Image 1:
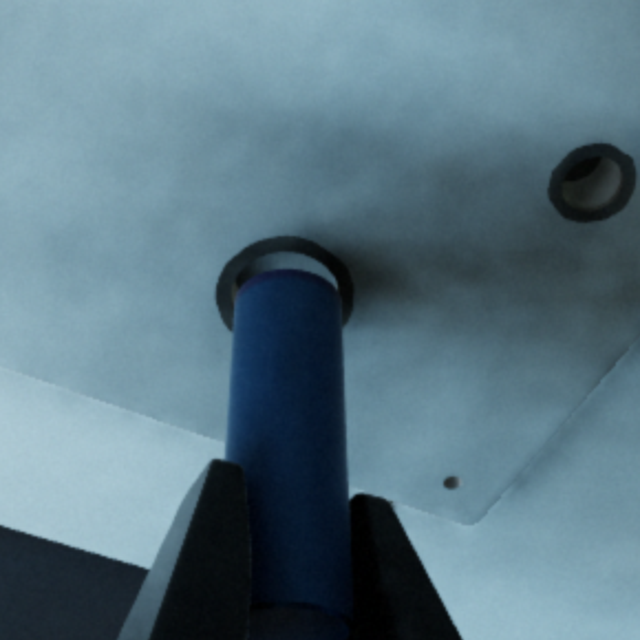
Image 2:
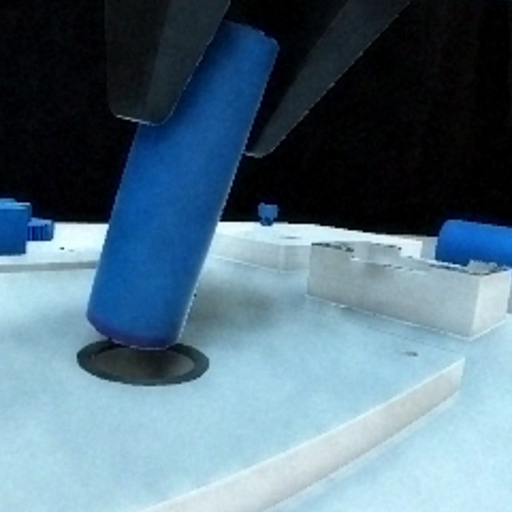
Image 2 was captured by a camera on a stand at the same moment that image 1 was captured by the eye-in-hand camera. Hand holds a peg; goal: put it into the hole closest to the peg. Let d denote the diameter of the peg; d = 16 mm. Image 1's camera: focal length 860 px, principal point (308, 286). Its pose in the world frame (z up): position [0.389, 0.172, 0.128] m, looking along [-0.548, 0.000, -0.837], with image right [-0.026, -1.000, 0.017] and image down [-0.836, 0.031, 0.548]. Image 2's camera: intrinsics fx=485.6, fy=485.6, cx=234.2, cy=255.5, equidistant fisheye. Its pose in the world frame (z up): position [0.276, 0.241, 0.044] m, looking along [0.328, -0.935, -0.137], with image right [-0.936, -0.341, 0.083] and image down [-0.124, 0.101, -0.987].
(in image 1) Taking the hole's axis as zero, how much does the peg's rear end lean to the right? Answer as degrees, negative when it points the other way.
0

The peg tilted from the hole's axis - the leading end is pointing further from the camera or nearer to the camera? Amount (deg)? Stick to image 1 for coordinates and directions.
16 degrees nearer

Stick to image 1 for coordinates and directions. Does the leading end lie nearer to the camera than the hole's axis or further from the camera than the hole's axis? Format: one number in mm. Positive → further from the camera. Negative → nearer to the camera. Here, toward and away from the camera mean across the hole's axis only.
-2.8
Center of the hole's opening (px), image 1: (285, 298)
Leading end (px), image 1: (288, 302)
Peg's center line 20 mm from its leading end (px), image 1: (286, 414)
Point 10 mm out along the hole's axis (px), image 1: (284, 336)
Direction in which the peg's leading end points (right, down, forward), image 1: [0.00, -0.75, 0.66]
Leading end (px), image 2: (132, 325)
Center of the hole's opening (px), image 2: (143, 358)
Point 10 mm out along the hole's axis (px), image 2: (146, 299)
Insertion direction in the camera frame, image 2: [-0.08, 0.99, 0.14]
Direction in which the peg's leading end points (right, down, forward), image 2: [-0.32, 0.92, 0.24]
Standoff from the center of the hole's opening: 5.1 mm
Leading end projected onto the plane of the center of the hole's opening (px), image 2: (131, 354)
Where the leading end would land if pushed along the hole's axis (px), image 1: (288, 283)

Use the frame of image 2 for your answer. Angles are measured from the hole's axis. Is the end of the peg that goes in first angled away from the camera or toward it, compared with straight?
away
